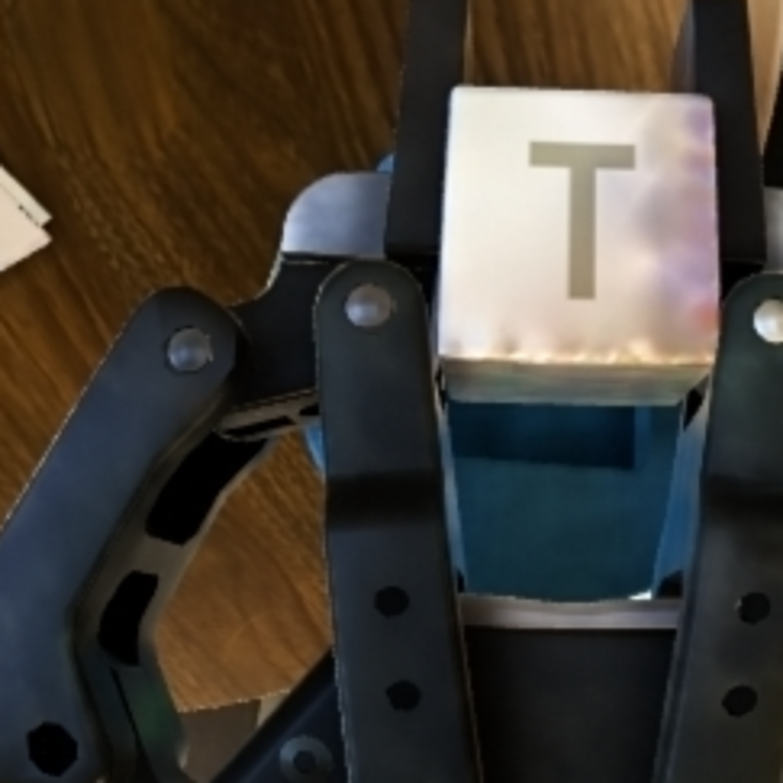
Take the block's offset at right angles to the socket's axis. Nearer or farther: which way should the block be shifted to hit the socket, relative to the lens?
Nearer
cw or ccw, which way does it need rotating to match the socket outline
cw
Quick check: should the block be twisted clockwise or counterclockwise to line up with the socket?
clockwise
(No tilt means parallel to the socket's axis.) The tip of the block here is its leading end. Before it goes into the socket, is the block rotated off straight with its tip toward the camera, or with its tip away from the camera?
It's rotated with its tip away from the camera.
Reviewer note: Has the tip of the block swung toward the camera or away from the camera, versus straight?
The tip has swung 10° away from the camera.
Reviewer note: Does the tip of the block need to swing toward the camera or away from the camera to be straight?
The tip needs to swing 10° toward the camera.
